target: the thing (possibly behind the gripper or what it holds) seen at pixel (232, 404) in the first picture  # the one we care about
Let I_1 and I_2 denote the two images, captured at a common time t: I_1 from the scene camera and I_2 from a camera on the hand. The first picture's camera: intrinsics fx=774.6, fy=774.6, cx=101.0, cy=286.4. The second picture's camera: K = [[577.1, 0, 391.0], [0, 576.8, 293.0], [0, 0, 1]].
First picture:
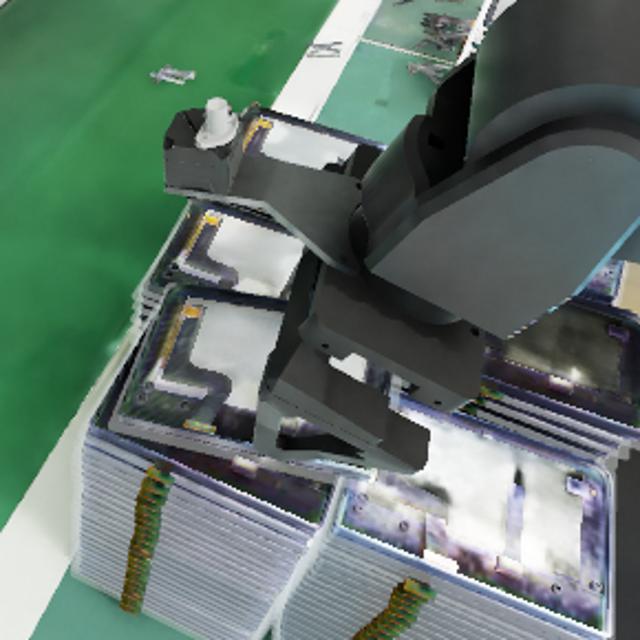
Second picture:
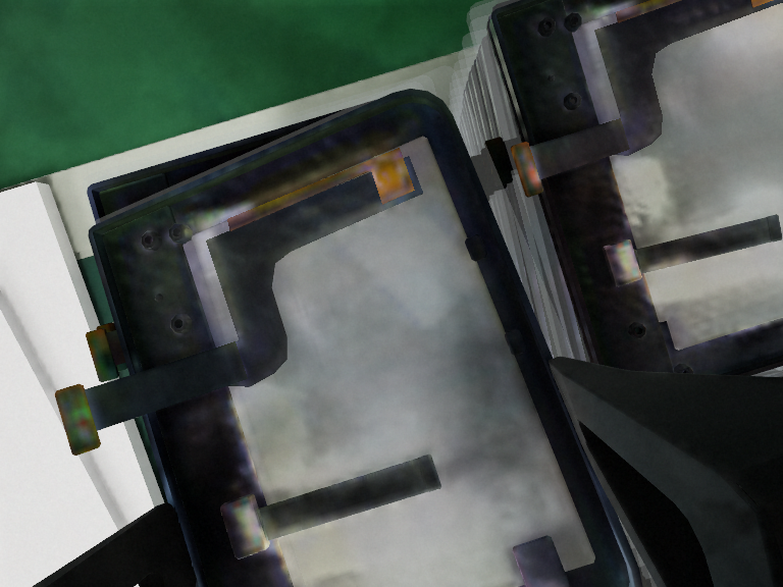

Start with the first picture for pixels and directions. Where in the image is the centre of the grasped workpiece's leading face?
(261,375)

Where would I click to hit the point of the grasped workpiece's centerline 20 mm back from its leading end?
(260,351)

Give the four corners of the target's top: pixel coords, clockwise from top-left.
(160,303), (371,384), (322,531), (86,424)

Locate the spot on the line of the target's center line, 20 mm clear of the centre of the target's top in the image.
(238,381)

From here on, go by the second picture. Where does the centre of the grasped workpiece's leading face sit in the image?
(350,399)

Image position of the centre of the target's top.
(310,361)

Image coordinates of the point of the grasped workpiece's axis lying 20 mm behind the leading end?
(325,408)

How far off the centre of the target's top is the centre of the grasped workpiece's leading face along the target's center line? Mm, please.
17.7 mm

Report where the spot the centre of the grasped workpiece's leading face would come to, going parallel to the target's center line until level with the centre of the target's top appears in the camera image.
(358,382)

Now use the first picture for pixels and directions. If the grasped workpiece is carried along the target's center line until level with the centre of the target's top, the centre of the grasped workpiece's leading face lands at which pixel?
(255,395)

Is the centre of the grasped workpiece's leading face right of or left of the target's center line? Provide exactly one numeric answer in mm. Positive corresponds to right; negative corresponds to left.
10.0

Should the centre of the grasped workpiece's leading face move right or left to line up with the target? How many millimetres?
Left, 10.0 mm

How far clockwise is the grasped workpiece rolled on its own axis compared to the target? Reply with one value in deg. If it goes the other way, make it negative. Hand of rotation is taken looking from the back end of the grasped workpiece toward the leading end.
-6

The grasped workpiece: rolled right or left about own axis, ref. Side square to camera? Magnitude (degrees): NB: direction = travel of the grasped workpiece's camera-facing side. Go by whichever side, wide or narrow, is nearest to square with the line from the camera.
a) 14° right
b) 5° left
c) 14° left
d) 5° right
c

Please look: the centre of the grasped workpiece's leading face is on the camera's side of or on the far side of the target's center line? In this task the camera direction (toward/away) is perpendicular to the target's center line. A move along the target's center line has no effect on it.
Far side

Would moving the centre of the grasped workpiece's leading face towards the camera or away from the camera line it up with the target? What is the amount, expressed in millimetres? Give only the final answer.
Towards, 9.4 mm

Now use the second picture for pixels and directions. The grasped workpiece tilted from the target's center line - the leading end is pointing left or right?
Right

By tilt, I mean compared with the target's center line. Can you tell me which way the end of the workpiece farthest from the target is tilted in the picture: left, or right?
Left
